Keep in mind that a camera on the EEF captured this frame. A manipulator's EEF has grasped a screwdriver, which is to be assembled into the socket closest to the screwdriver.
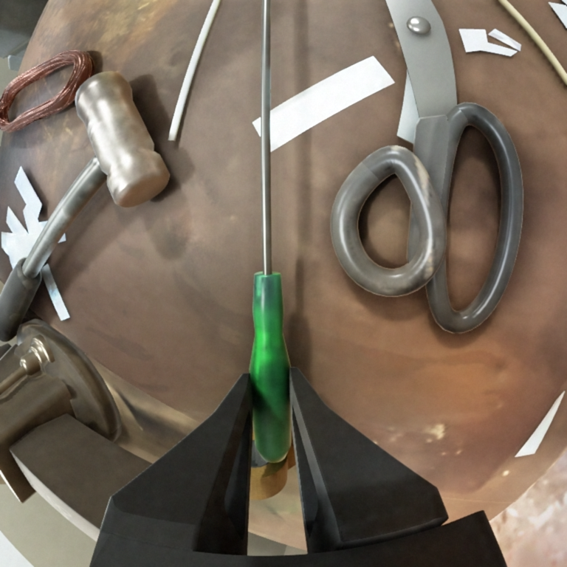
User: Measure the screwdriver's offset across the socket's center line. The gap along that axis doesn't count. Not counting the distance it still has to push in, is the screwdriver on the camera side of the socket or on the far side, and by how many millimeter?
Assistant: On the camera side, 2.4 mm.
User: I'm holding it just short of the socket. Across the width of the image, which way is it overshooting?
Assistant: To the right.
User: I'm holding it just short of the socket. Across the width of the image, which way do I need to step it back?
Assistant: To the left.
